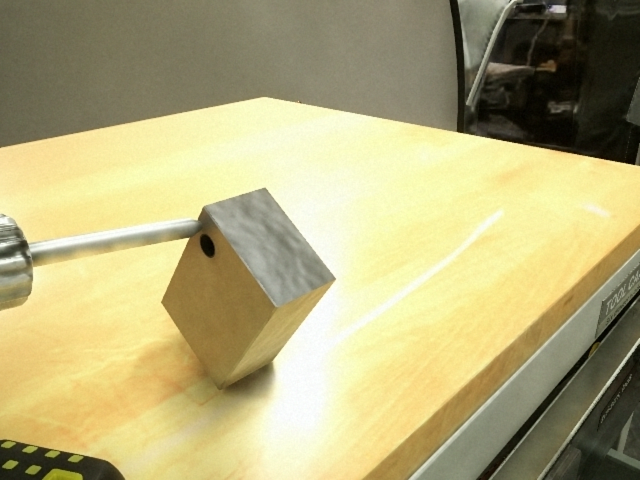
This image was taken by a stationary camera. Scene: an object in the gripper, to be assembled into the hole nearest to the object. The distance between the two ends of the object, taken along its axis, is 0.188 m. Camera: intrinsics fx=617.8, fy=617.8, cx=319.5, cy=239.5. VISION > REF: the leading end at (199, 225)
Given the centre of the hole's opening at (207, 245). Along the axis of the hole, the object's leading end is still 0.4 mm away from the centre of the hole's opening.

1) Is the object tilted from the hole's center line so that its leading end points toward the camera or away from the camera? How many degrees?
Away, 4 degrees
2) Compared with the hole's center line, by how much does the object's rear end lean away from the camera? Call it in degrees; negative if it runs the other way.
-4
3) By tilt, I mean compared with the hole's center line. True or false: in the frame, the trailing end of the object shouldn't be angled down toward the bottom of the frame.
False
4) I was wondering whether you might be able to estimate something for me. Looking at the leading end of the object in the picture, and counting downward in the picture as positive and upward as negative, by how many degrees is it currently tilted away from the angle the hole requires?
+8°
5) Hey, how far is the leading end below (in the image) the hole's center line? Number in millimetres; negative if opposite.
-6.9
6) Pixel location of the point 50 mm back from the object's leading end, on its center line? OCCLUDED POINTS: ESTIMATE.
(42, 249)
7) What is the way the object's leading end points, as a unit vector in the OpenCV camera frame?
[0.68, -0.14, 0.72]
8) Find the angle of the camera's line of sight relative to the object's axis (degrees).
55 degrees
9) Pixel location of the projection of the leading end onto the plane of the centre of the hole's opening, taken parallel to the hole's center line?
(200, 225)
